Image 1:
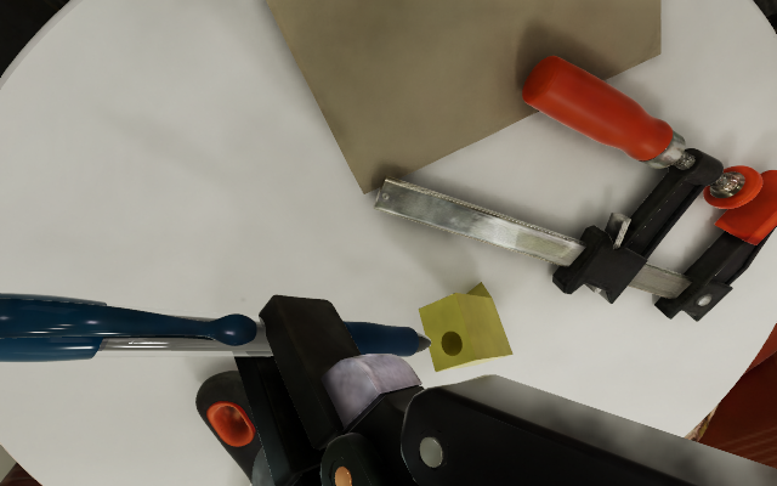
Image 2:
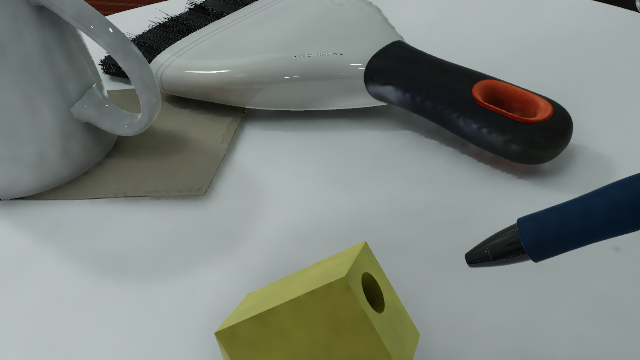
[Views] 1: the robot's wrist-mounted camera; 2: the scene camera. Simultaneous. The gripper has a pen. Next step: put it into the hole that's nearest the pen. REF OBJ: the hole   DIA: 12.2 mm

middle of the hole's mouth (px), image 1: [451, 343]
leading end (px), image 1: [427, 342]
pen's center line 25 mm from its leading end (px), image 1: [393, 340]
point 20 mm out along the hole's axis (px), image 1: [429, 344]
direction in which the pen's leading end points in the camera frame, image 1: [0.61, 0.24, 0.76]
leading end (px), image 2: [467, 260]
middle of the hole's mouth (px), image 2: [373, 292]
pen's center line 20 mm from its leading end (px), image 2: [544, 234]
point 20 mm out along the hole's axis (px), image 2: [436, 266]
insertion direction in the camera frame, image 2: [-0.82, 0.42, 0.40]
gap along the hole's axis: 29.8 mm
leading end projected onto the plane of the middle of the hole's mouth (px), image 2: [368, 301]
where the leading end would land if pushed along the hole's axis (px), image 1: [461, 340]
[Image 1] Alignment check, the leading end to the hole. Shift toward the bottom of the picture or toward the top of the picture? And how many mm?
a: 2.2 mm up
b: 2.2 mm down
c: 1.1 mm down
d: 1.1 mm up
c
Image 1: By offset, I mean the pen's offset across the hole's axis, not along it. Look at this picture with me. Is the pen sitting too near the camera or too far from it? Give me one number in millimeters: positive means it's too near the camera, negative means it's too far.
+5.9 mm
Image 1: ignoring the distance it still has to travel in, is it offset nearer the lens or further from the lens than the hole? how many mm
nearer the lens, 5.9 mm
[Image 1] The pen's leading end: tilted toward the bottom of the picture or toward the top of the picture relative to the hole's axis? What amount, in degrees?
2.8° down
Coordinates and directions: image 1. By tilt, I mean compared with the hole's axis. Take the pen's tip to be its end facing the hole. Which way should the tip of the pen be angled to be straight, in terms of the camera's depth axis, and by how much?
Toward the camera, 3.1°
